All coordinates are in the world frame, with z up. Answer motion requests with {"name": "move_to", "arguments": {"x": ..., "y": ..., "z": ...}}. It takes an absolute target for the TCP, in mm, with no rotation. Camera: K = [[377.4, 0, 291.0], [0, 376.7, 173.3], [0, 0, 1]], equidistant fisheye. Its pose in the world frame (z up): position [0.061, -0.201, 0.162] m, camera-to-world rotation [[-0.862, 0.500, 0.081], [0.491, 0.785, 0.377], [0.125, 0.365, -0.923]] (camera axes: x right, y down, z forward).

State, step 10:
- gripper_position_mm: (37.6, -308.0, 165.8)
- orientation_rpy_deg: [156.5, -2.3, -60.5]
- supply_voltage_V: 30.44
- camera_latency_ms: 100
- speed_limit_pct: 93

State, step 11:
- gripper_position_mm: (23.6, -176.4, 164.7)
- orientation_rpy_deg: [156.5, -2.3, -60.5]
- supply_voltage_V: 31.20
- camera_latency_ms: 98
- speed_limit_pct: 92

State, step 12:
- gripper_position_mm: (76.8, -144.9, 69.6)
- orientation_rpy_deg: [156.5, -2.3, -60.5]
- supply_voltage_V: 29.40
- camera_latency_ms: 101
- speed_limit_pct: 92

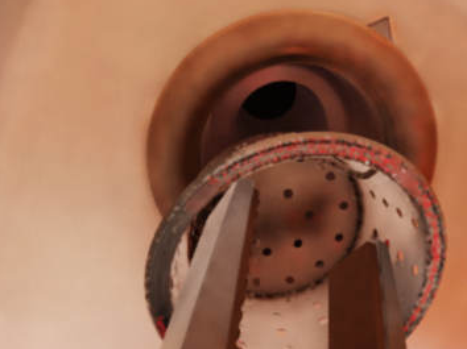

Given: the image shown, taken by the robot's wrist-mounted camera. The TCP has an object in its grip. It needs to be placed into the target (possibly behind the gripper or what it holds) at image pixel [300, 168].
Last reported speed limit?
92%

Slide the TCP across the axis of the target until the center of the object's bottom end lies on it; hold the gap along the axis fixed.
{"name": "move_to", "arguments": {"x": 61.2, "y": -151.9, "z": 69.6}}
